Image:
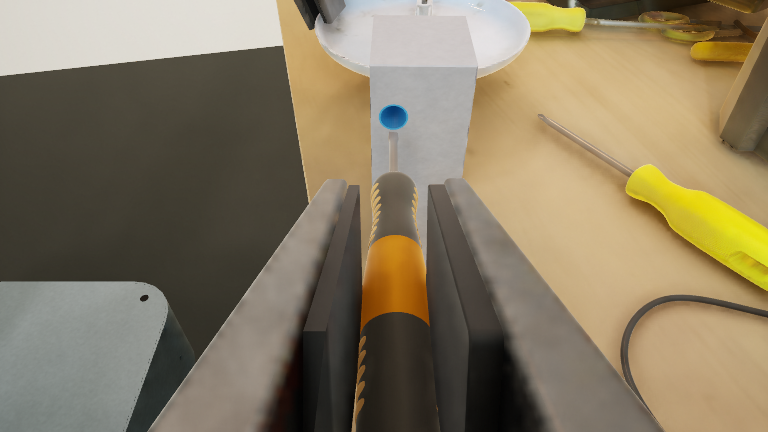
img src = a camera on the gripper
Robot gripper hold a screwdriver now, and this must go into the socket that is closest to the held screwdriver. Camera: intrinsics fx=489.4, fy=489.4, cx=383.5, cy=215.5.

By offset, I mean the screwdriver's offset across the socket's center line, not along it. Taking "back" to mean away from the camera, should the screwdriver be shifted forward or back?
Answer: back

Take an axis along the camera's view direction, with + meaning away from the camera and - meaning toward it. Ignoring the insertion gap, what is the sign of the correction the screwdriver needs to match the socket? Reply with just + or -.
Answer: +

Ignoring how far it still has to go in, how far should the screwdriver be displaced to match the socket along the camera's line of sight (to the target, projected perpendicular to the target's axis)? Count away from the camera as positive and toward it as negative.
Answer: +2.0 mm

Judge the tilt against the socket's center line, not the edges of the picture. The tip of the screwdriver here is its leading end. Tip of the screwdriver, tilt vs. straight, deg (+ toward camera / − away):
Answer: -11.5°

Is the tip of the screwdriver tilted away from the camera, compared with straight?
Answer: Yes

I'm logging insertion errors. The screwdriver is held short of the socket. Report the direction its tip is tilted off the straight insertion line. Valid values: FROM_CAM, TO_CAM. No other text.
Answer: FROM_CAM
